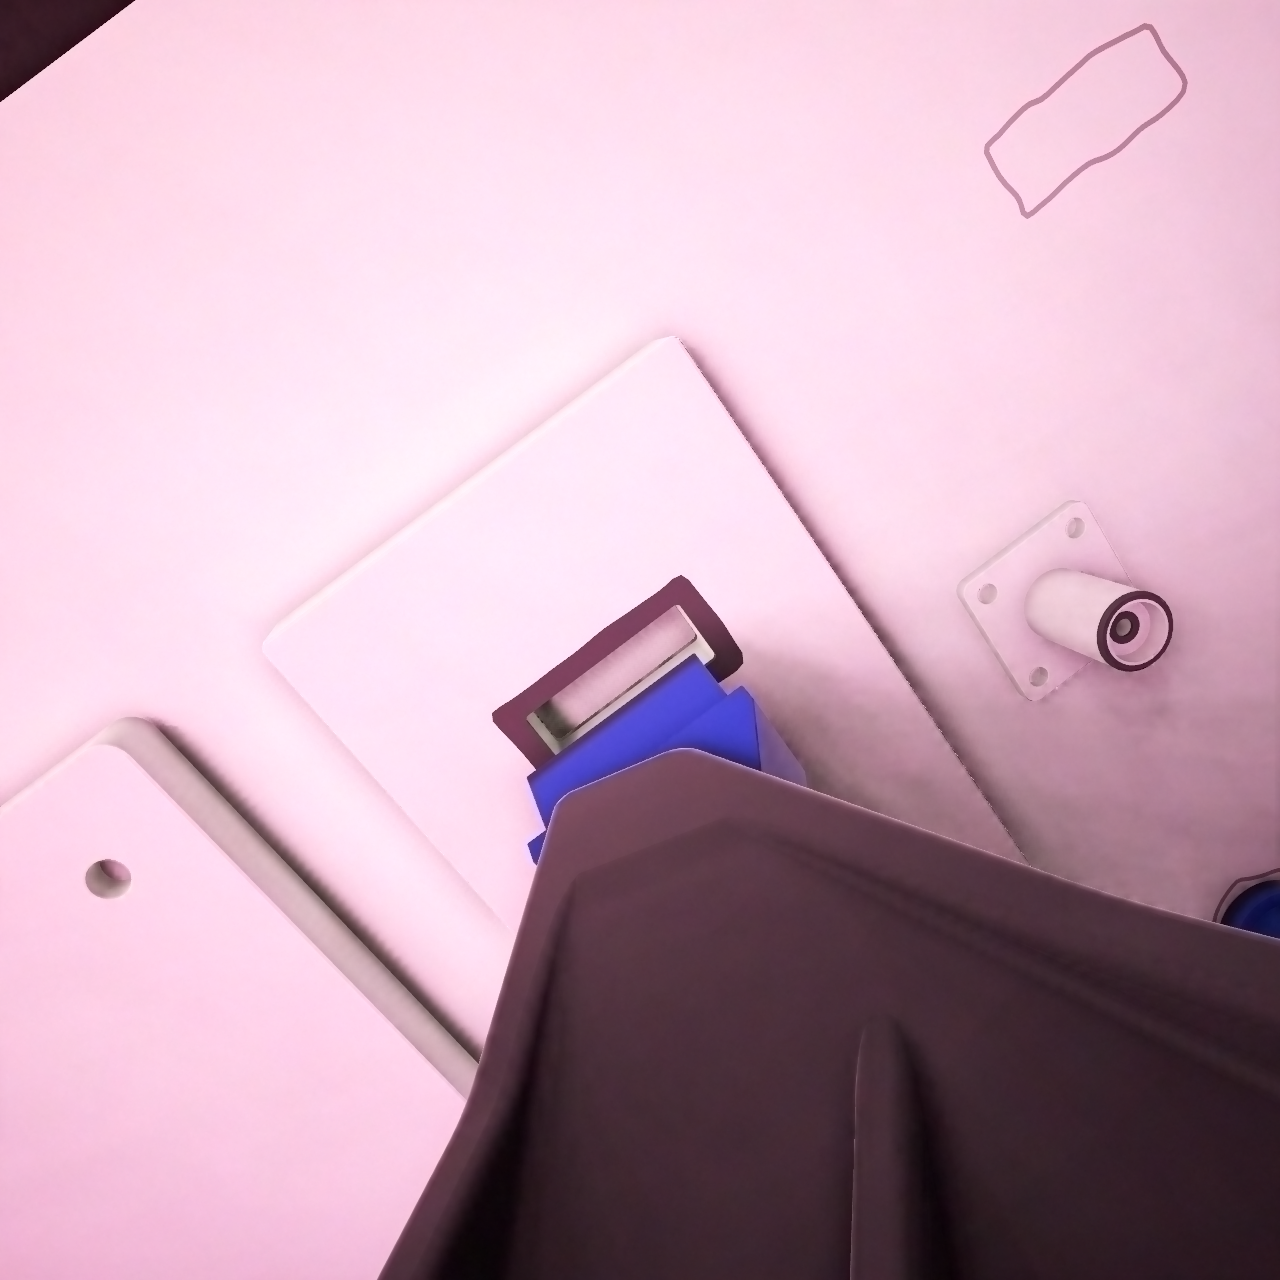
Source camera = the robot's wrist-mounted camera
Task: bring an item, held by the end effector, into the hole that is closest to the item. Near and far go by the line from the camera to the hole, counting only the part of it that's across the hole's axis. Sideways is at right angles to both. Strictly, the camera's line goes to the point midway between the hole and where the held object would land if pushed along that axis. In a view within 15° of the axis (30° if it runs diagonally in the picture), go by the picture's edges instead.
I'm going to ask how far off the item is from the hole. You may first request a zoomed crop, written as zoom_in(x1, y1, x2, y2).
zoom_in(460, 480, 840, 860)
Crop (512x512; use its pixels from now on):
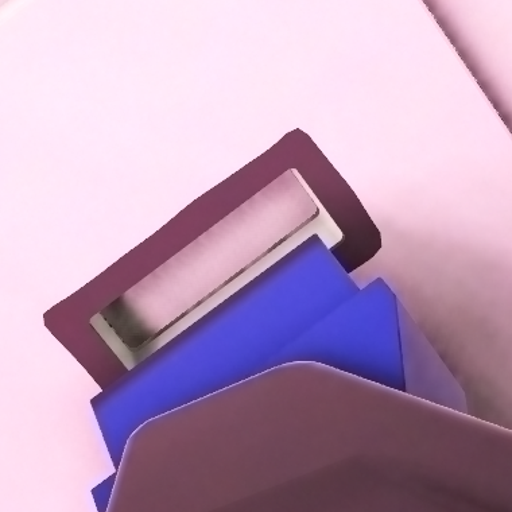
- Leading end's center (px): [227, 347]
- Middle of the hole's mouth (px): [218, 279]
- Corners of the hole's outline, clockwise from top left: [84, 320], [294, 163], [349, 239], [144, 393]
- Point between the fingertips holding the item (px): [273, 451]
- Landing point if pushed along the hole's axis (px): [198, 290]
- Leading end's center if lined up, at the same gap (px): [249, 335]

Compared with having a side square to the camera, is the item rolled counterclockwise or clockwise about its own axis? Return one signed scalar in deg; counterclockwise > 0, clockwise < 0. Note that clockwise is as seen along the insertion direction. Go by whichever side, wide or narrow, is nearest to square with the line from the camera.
+8

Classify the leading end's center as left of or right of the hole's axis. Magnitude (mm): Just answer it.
Left, 2 mm

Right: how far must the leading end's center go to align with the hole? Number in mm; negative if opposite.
+2

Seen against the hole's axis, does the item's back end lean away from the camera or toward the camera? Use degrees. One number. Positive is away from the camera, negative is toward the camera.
+14

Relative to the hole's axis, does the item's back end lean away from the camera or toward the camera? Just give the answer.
Away
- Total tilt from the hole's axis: 14 degrees
